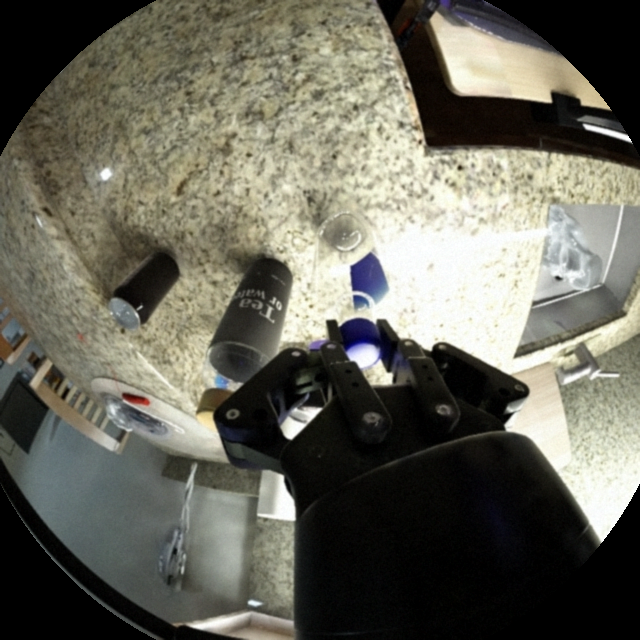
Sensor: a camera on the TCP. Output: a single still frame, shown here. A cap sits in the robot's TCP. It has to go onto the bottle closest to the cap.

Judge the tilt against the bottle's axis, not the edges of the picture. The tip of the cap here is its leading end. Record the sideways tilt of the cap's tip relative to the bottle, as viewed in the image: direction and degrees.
Left, 5°
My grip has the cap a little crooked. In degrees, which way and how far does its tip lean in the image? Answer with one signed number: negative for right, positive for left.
5°
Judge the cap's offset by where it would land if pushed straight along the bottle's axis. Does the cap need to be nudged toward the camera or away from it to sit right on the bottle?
Away from it
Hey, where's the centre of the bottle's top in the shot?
[356, 327]
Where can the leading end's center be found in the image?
[356, 335]
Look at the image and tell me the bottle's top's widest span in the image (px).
36
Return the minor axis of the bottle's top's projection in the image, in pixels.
26
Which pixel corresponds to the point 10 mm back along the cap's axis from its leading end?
[359, 345]
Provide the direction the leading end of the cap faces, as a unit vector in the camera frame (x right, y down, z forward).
[-0.04, -0.59, 0.80]
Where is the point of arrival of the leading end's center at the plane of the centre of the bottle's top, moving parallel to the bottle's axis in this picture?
[355, 324]
